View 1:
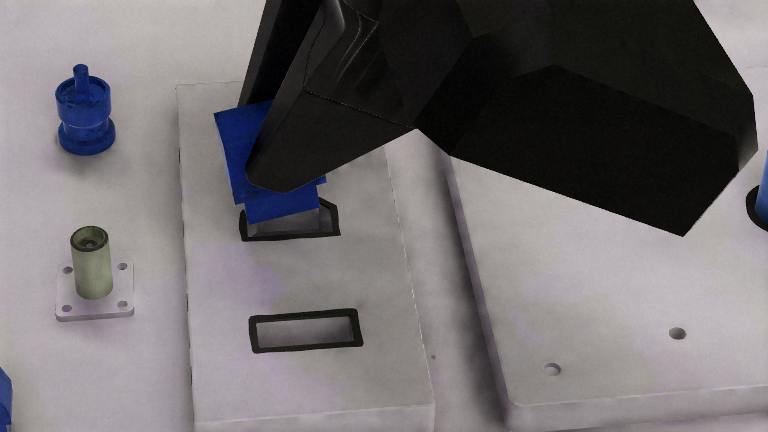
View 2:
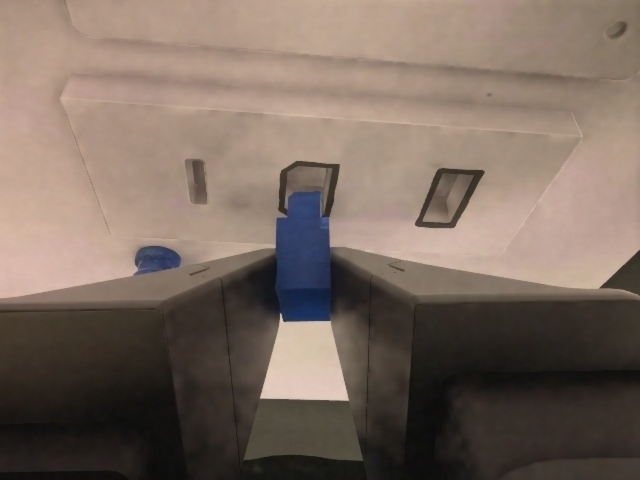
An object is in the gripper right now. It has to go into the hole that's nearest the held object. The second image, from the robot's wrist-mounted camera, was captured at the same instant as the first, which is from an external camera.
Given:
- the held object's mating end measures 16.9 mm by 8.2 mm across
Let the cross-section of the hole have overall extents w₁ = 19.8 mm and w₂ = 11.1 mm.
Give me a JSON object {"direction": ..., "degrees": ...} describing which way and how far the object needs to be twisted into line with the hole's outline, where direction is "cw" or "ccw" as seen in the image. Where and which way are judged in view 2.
{"direction": "cw", "degrees": 8}

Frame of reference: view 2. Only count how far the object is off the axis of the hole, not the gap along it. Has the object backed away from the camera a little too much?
Yes

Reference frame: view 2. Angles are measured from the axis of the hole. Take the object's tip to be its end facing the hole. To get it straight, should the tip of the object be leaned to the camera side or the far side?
Lean it 7° to the far side.

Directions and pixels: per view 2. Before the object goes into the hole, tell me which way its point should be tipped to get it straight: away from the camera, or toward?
Away
